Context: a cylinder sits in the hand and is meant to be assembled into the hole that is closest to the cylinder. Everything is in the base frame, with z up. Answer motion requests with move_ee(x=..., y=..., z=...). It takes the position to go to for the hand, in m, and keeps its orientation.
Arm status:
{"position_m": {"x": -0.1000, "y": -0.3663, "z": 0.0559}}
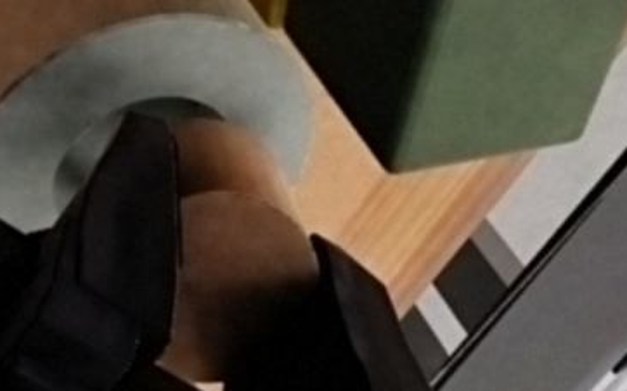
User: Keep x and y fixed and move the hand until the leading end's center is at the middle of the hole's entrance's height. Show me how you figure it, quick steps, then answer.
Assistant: Now at {"x": -0.1000, "y": -0.3663, "z": 0.0559}
Move by {"x": 0.0000, "y": 0.0000, "z": -0.0097}
x: -0.1000 + 0.0000 = -0.1000
y: -0.3663 + 0.0000 = -0.3663
z: 0.0559 - 0.0097 = 0.0462
Answer: move_ee(x=-0.1000, y=-0.3663, z=0.0462)
